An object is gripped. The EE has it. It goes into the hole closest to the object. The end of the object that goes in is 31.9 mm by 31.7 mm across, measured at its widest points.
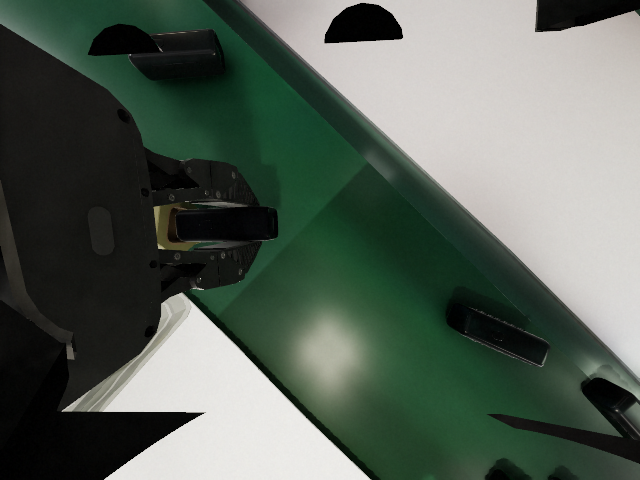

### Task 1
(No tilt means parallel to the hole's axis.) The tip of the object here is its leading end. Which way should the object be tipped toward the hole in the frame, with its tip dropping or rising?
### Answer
rising

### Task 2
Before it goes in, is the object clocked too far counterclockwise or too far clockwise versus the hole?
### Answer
counterclockwise

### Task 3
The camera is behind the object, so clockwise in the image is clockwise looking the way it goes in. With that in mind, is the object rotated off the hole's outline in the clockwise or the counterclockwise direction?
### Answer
It's rotated off in the counterclockwise direction.

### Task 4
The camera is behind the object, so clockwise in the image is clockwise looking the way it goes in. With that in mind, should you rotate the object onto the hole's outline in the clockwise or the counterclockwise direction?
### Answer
Rotate it in the clockwise direction.

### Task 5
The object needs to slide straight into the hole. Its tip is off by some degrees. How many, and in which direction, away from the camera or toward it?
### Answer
10 degrees, away from the camera.
